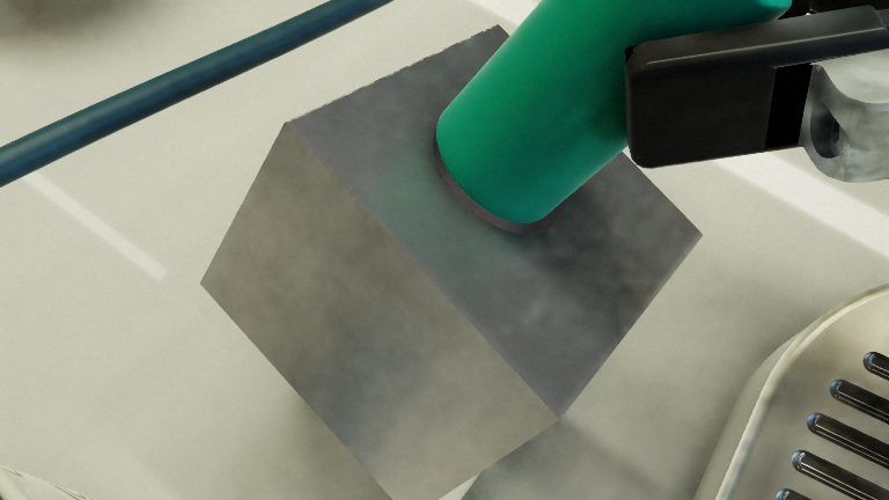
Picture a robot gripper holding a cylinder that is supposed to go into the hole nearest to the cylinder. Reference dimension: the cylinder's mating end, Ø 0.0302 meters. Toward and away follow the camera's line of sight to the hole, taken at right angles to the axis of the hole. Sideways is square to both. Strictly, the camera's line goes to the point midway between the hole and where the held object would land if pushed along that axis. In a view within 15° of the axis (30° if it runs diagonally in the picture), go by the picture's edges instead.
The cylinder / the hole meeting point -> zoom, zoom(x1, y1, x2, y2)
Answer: zoom(320, 0, 740, 420)
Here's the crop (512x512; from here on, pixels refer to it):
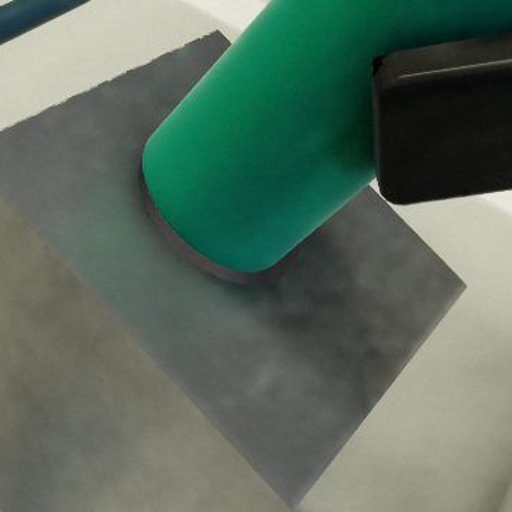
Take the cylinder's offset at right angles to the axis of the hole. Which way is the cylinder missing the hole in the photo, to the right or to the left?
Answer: It's missing it to the left.
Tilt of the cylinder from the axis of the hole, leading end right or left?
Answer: Left
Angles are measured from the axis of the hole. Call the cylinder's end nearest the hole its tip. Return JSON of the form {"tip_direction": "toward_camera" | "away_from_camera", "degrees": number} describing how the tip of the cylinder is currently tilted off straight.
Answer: {"tip_direction": "toward_camera", "degrees": 2}
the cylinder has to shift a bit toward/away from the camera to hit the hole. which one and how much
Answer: away, 1.5 mm
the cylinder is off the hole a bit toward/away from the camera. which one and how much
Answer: toward, 1.5 mm
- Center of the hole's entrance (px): (221, 205)
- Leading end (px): (214, 198)
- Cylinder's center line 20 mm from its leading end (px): (289, 124)
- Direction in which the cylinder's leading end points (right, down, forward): [-0.55, 0.51, 0.67]
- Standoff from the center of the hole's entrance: 1.3 mm
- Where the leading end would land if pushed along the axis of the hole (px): (210, 203)
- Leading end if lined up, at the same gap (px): (225, 201)
